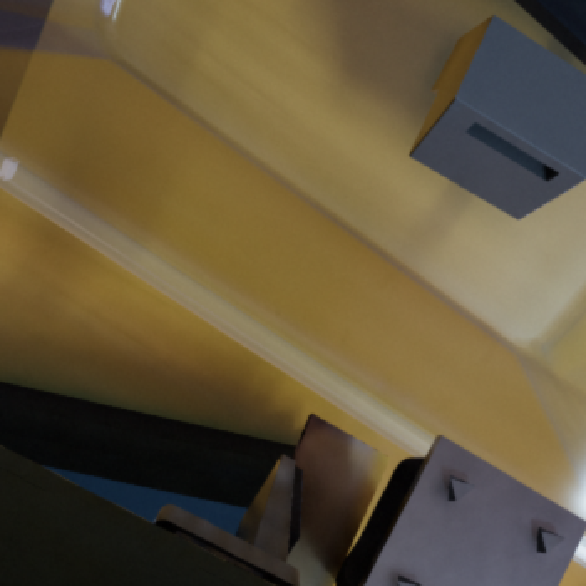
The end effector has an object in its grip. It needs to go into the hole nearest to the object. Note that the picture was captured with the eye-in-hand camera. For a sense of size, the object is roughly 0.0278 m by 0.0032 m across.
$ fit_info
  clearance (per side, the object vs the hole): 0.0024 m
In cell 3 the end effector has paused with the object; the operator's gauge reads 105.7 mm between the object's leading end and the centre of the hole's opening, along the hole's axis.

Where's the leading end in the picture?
[351, 433]
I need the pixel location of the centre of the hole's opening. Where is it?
[512, 152]
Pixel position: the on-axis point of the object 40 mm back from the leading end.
[299, 557]
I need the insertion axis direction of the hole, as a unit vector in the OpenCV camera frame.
[0.42, -0.91, 0.00]
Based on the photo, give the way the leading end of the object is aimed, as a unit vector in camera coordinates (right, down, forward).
[0.39, -0.90, 0.18]
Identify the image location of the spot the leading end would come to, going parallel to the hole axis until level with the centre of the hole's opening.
[501, 113]
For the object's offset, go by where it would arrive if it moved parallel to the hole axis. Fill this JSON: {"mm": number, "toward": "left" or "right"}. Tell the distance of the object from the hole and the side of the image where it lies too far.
{"mm": 8.2, "toward": "left"}
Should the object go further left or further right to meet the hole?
right
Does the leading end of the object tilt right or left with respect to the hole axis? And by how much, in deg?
left, 2.4°
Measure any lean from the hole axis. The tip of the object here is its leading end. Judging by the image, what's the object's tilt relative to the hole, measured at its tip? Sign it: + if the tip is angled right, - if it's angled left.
-2.4°
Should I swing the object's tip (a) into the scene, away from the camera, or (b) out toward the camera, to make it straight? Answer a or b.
b
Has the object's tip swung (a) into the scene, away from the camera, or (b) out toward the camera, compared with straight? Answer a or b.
a
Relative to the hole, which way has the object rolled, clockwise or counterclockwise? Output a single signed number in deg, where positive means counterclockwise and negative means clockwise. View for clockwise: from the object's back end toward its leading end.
-3.2
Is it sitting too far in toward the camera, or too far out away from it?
Too far in toward the camera
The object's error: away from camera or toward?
Toward the camera.
